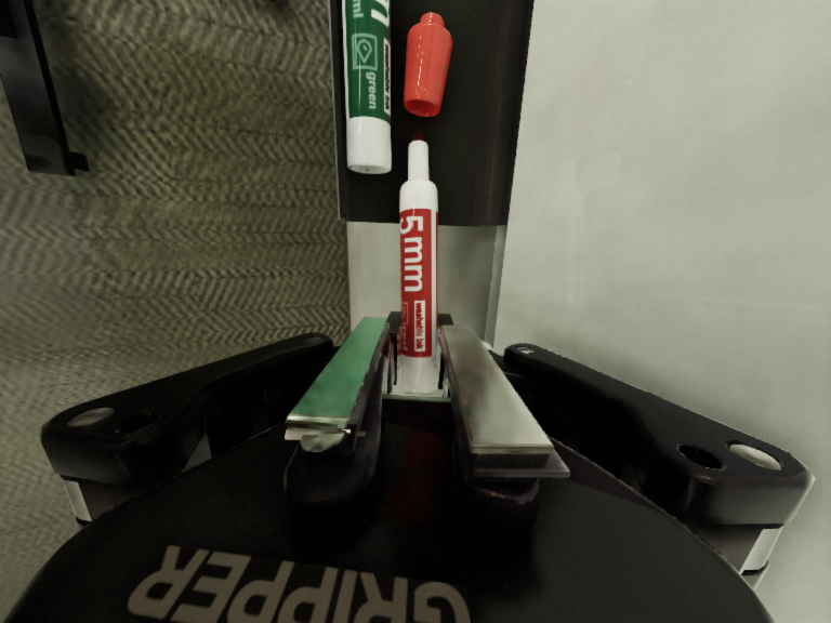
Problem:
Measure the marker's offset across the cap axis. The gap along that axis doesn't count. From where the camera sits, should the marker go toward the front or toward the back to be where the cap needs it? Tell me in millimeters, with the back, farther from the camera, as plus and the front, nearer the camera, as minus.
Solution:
-5 mm

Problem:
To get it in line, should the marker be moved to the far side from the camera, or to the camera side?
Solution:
To the camera side, 5 mm.

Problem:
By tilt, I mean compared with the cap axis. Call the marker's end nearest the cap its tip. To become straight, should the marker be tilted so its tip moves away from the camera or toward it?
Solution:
It should be tilted so its tip moves toward the camera.

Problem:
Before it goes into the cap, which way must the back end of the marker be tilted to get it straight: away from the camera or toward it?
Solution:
The back end must be tilted 10° away from the camera.

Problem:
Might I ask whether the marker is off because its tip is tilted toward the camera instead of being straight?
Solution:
No

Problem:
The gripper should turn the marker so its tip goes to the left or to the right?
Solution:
So the tip goes to the right.

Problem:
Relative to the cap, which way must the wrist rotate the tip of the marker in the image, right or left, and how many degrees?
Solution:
Right, 8 degrees

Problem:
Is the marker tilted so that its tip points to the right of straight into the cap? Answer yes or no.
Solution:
no
